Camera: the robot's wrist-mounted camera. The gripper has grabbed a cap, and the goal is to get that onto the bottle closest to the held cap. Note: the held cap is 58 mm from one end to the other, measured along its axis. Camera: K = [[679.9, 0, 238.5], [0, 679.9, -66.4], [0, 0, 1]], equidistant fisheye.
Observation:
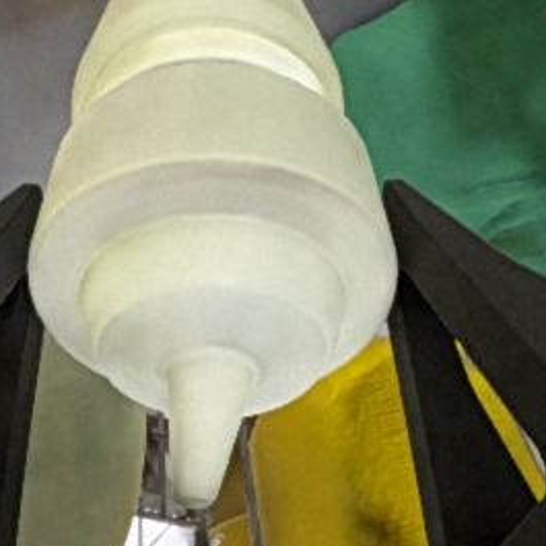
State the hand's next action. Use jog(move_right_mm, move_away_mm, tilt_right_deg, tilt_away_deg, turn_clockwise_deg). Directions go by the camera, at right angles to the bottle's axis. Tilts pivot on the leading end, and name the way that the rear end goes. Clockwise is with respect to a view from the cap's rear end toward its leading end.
jog(-0.5, -0.1, 2, -7, 0)
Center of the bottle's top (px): (209, 187)
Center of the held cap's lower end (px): (212, 201)
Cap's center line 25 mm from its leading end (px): (212, 311)
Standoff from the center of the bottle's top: 4.4 mm
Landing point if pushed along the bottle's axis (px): (212, 187)
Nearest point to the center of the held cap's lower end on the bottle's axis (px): (210, 200)
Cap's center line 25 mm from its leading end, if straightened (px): (216, 295)
